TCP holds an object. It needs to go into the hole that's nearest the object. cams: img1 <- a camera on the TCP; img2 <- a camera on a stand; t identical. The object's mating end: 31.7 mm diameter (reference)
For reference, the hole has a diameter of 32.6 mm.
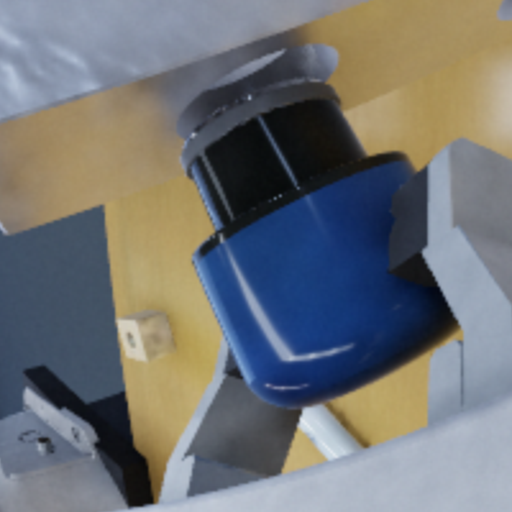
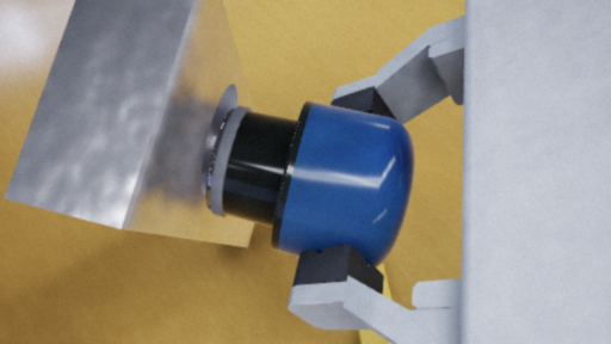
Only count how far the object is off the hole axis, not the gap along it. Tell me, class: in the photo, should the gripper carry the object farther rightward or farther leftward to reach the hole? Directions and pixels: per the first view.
It should carry it farther rightward.
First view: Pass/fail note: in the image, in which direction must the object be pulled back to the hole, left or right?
Right
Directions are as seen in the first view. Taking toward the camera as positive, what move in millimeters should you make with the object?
5 mm
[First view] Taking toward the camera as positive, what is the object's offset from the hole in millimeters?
-5 mm
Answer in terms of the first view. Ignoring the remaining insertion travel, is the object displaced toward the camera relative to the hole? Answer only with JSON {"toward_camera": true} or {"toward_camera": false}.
{"toward_camera": false}
